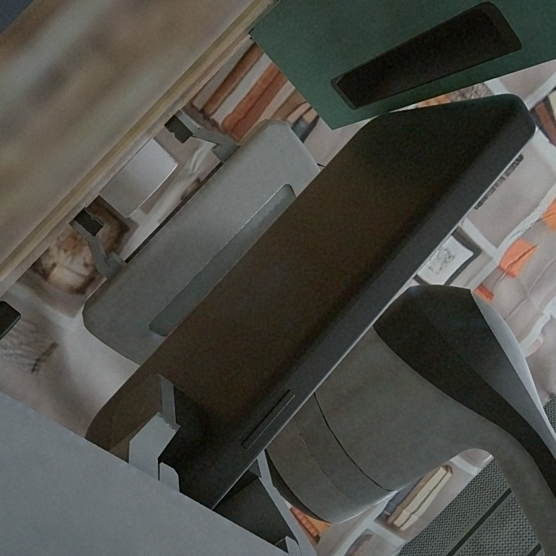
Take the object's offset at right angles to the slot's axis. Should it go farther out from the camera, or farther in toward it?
Farther in toward the camera, 1 mm.
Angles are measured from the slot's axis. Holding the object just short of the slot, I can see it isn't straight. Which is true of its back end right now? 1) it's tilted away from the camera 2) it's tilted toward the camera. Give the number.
1
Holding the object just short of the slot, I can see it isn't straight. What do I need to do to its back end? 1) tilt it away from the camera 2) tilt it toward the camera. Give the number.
2
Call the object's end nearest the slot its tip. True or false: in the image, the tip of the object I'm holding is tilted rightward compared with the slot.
True
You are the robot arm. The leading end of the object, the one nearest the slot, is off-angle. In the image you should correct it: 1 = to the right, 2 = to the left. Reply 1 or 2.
2
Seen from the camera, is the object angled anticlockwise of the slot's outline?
No
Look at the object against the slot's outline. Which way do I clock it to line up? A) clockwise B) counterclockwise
B
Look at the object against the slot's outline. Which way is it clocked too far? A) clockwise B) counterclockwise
A
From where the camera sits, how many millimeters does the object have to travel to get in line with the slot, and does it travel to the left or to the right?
21 mm, to the left
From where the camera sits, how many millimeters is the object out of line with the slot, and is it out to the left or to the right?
21 mm, to the right
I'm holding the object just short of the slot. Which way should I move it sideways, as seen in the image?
Left.
